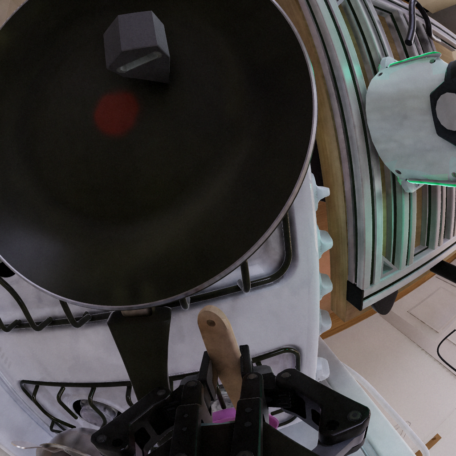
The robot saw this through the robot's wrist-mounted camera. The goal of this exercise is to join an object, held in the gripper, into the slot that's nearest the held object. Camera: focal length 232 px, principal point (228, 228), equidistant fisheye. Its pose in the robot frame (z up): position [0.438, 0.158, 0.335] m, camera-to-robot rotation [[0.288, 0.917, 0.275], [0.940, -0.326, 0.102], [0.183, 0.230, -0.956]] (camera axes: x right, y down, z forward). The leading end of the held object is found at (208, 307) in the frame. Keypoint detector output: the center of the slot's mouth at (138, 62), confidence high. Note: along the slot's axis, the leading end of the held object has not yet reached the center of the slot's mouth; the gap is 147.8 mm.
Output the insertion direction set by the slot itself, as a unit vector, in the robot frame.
[-1.00, 0.08, 0.00]
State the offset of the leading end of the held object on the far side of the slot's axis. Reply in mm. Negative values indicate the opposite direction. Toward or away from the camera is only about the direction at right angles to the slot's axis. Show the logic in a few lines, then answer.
Leading end at (208, 307), slot at (138, 62)
Gap along the axis ≈ 147.8 mm
Pushed straight in, it lands at (147, 55)
Its miss has a component of 5.1 px closer to the camera
Scale that way ≈ 0.83 px/mm
Offset = 5.1 / 0.83 = 6.1 mm
Final answer: -6.1
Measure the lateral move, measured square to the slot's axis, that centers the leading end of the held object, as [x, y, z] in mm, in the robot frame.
[-0.5, -5.6, -5.7]
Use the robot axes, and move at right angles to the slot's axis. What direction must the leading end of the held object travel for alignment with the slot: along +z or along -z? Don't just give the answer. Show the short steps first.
Move right ≈ -5.1 mm, along [0.08, 0.99, -0.08]
Move farther from the camera ≈ 6.2 mm, along [-0.01, -0.08, -1.00]
z: -5.1 × -0.08 + 6.2 × -1.0 = -5.8 mm
Final answer: -z
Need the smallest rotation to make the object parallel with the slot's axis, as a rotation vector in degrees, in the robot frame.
[0, 0, -1]
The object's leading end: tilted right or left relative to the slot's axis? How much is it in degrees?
Left, 1 deg
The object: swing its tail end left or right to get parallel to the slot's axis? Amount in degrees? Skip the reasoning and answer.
Left, 1 deg
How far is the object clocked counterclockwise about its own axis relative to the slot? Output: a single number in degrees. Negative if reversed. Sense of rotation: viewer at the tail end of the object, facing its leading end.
10
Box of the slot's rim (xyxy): [120, 53, 157, 71]
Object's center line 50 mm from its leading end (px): (226, 361)
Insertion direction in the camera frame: [-0.21, -0.94, -0.27]
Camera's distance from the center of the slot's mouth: 14.3 cm
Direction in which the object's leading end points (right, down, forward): [-0.22, -0.94, -0.27]
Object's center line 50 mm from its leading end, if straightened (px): (226, 361)
